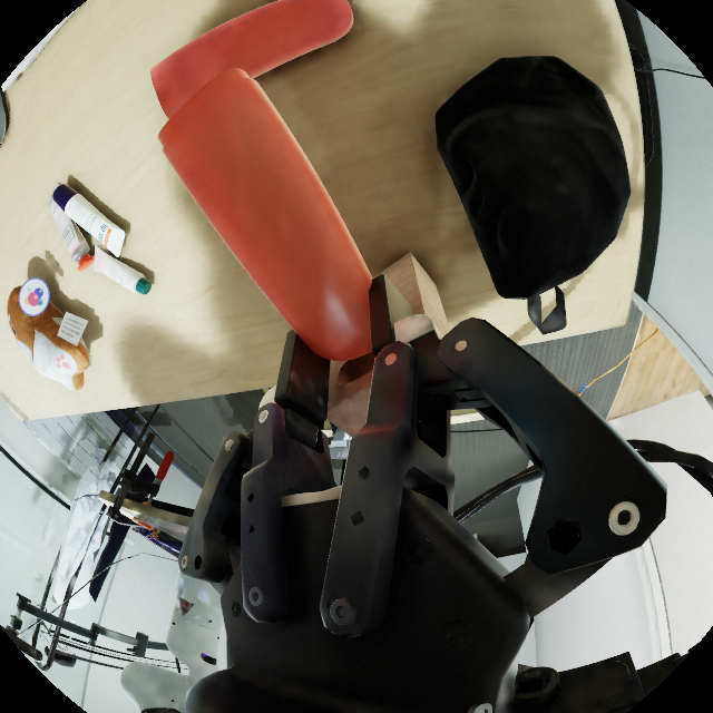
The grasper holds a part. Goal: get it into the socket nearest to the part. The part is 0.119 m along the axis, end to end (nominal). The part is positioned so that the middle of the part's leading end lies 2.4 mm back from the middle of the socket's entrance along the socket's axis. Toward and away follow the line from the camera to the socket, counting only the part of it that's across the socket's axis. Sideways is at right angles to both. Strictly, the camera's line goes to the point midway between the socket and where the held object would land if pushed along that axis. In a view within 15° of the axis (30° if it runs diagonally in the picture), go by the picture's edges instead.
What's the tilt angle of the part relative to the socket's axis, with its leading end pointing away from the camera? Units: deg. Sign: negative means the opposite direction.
2

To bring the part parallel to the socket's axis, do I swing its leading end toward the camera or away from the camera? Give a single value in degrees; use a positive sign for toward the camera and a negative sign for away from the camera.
2

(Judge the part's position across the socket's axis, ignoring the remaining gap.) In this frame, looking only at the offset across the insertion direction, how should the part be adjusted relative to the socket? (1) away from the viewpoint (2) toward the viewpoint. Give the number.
2

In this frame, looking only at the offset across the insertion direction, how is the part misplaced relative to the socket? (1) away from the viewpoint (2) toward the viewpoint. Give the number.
1

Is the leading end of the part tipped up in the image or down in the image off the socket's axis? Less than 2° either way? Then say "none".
Down

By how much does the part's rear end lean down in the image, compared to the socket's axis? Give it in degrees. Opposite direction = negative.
-11
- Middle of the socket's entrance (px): (368, 358)
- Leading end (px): (362, 351)
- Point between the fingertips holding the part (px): (347, 317)
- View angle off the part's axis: 62°
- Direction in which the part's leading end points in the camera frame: [0.49, 0.73, 0.47]
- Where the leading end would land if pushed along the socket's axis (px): (366, 354)
